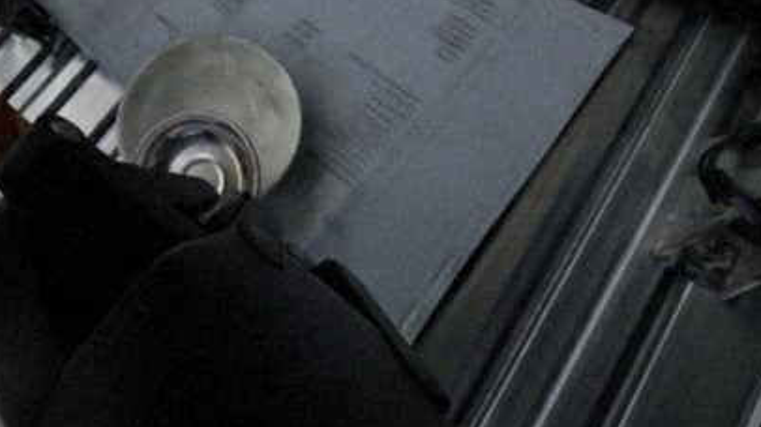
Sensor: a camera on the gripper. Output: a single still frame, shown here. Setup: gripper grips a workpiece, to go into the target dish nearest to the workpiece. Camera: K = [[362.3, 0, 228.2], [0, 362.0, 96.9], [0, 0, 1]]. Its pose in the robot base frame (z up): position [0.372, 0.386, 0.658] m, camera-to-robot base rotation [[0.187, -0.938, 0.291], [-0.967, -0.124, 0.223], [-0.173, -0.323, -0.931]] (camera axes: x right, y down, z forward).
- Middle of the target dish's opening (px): (204, 117)
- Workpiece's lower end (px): (201, 182)
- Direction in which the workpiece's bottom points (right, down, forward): [0.29, 0.32, 0.90]
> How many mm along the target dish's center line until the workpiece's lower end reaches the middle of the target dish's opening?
Unclear at this size: roughly 0 to 9 mm. A closer look would settle it.
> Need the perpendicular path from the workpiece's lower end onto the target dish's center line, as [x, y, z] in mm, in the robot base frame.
[33.6, 6.8, 0.0]
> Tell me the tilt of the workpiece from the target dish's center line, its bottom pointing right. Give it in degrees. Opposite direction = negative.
7
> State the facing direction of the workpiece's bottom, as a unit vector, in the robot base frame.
[0.02, -0.11, -0.99]
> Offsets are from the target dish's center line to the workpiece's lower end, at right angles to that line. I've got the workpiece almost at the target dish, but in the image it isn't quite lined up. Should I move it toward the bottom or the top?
top
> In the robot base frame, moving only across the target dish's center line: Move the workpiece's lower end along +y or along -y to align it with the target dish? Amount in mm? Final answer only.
+y, 6.8 mm
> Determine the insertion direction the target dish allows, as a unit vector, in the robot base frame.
[0.00, 0.00, -1.00]
